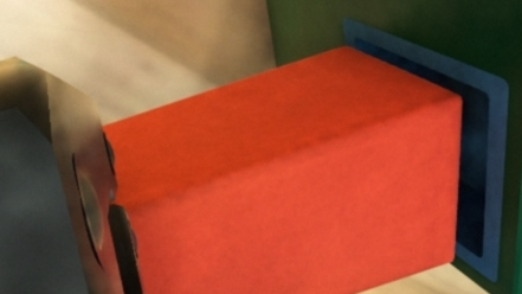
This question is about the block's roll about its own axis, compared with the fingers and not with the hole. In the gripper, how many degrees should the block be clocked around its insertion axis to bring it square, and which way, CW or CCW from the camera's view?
1.9° CW
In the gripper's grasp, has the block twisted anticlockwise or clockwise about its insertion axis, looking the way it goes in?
Anticlockwise
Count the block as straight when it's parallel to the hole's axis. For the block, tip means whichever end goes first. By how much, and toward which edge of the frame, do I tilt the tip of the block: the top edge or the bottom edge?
4.0° toward the top edge
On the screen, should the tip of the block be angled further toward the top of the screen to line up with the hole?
Yes
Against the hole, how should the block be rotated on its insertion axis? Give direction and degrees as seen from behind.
Clockwise 2.3°
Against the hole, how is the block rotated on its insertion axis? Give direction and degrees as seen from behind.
Anticlockwise 2.3°
